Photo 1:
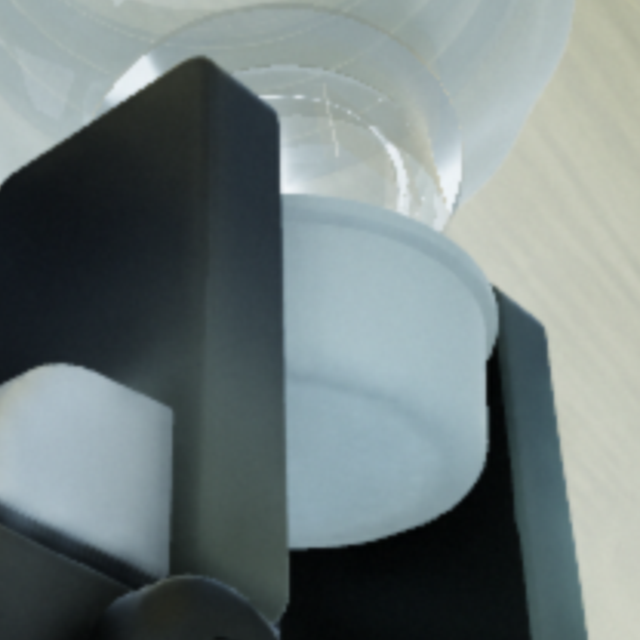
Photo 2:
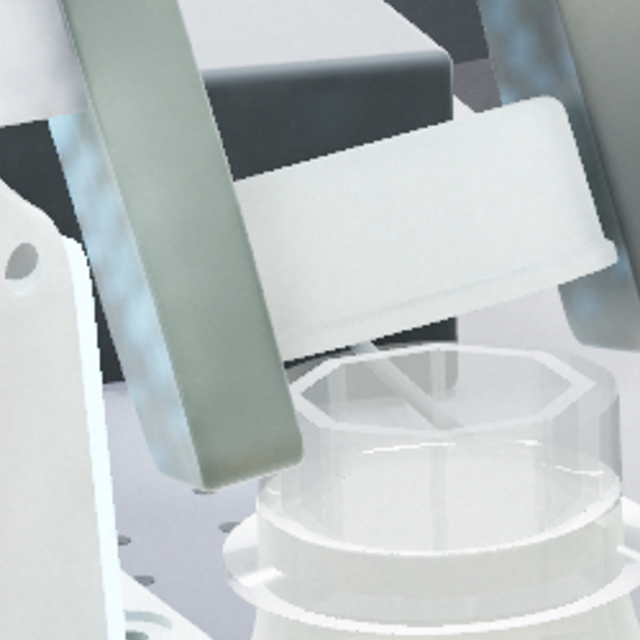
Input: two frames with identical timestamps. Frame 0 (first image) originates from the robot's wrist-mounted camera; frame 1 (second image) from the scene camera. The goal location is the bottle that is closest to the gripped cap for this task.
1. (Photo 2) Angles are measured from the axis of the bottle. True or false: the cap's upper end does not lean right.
true
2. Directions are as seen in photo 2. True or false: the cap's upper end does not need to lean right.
false
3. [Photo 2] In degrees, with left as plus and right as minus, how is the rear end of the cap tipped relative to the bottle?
+13°
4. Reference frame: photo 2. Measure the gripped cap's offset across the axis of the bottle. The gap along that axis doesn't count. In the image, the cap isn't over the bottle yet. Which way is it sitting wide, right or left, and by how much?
Left, 1 mm
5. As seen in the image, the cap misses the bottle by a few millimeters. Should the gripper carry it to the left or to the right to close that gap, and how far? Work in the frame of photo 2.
To the right, 1 mm
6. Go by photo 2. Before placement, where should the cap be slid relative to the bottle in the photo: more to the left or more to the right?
It should be slid more to the right.
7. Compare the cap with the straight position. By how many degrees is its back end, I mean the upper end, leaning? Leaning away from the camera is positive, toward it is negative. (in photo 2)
+13°
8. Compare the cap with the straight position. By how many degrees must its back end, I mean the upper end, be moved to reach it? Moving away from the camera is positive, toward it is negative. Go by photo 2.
-13°
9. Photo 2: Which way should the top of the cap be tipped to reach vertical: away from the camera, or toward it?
toward
